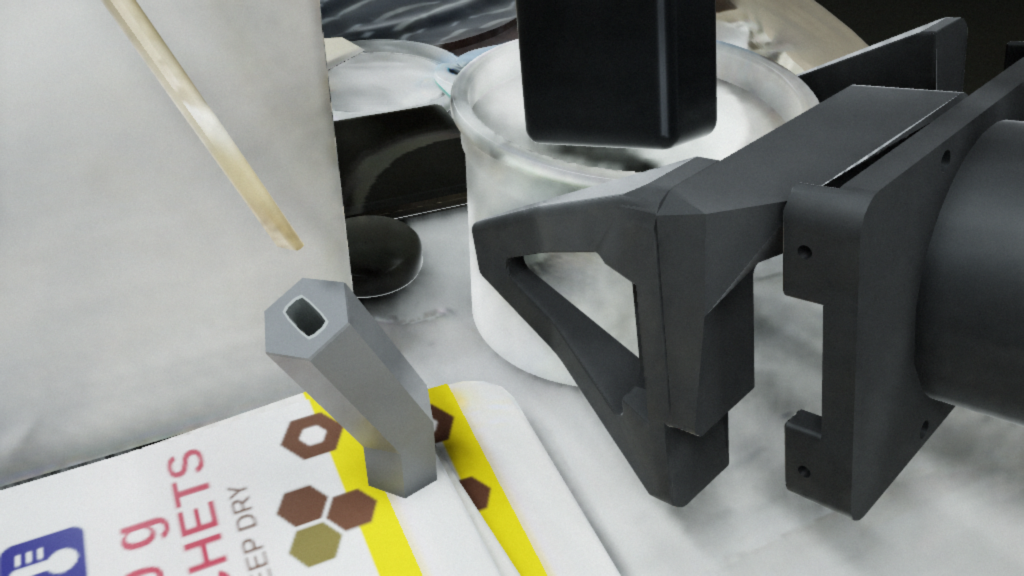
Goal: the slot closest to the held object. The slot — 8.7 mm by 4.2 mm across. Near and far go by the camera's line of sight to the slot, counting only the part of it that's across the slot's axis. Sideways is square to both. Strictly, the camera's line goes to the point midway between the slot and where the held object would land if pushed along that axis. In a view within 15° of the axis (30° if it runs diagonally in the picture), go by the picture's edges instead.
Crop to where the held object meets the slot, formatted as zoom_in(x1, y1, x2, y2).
zoom_in(150, 110, 480, 440)
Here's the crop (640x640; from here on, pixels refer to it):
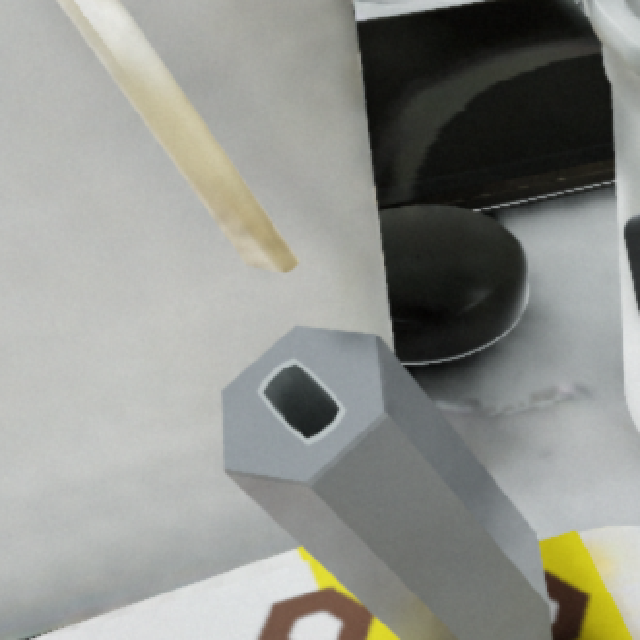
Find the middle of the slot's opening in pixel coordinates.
[300, 400]
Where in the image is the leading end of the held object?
[272, 262]
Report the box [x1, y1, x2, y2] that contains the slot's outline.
[263, 364, 339, 438]
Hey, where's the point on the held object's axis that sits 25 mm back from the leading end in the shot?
[95, 10]
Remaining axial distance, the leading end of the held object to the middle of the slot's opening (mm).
13 mm
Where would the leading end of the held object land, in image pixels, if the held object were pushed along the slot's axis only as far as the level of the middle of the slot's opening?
[342, 346]
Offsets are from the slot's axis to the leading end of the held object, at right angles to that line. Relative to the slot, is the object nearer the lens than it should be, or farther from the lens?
Farther
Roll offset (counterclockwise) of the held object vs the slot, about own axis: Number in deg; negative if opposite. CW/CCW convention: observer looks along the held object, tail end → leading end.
17
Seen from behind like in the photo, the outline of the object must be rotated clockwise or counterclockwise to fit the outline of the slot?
clockwise
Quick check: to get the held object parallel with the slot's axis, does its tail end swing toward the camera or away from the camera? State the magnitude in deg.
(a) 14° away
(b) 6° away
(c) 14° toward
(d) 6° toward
c
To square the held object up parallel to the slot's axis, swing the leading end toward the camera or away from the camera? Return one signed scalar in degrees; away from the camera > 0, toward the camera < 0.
14
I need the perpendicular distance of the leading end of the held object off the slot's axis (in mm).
6 mm
